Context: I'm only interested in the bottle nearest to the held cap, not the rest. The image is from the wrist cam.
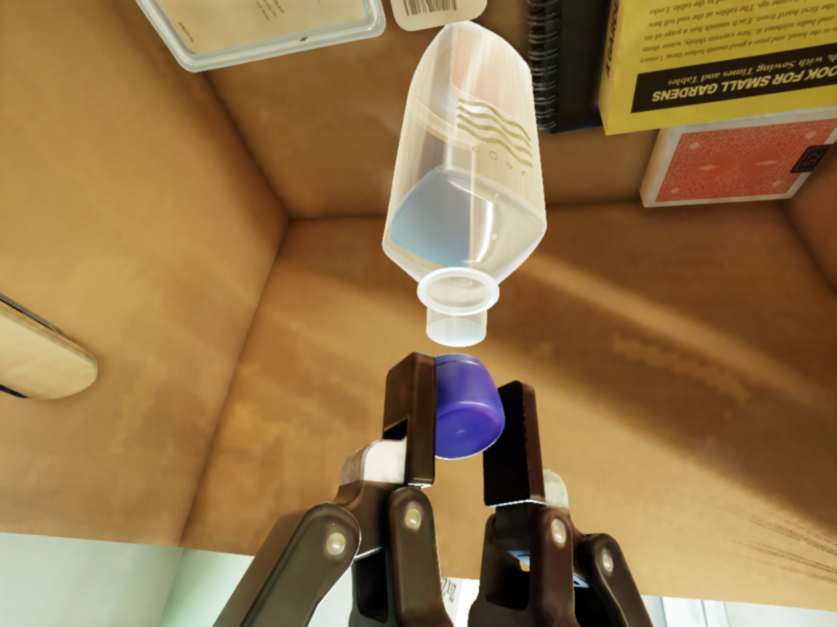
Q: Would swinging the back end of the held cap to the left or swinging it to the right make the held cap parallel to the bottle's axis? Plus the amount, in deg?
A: left, 15 degrees
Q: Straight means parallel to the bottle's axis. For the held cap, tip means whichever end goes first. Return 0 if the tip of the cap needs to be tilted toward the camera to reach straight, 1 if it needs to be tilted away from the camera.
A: 0
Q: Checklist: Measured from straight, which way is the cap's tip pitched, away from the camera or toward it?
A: The tip is pitched 22° away from the camera.
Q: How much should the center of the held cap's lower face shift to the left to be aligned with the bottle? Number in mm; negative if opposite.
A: -2.2
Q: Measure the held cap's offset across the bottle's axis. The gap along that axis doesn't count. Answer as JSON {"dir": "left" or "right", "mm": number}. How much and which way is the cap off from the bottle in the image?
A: {"dir": "left", "mm": 2.2}
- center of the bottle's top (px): (455, 333)
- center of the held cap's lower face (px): (447, 383)
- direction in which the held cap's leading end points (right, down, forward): [-0.16, -0.58, 0.80]
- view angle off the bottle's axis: 61 degrees
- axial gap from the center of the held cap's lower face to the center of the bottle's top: 20.6 mm
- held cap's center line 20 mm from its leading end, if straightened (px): (444, 440)
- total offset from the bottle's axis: 2.2 mm
